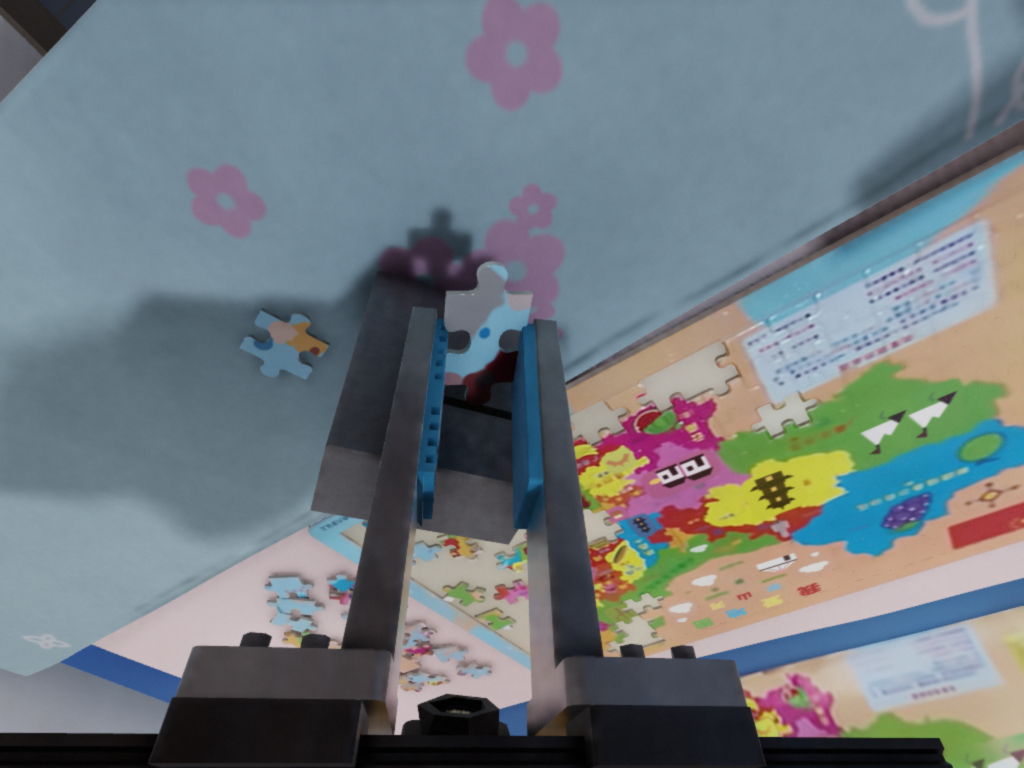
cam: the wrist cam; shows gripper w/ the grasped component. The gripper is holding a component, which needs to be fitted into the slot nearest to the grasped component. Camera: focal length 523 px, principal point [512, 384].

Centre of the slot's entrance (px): [479, 408]
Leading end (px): [476, 403]
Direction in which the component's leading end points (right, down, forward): [-0.13, 0.79, 0.60]
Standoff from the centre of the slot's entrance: 3 mm
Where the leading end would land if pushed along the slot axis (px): [473, 411]

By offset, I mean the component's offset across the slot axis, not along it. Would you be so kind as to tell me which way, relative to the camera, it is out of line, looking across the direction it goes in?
Toward the camera

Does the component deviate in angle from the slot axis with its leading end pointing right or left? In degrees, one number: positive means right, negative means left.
14

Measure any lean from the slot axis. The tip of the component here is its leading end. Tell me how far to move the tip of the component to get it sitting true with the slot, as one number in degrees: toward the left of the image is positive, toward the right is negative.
14°

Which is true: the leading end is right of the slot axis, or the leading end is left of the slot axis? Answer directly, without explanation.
Left

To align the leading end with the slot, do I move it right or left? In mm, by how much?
Right, 1 mm

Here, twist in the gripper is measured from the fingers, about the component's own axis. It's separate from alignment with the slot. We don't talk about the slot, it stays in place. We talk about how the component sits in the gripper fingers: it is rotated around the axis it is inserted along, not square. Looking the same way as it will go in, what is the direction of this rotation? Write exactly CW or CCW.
CCW

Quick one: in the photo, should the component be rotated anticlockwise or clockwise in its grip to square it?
It should be rotated clockwise in its grip.

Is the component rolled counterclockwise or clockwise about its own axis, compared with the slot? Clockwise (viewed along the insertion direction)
Counterclockwise
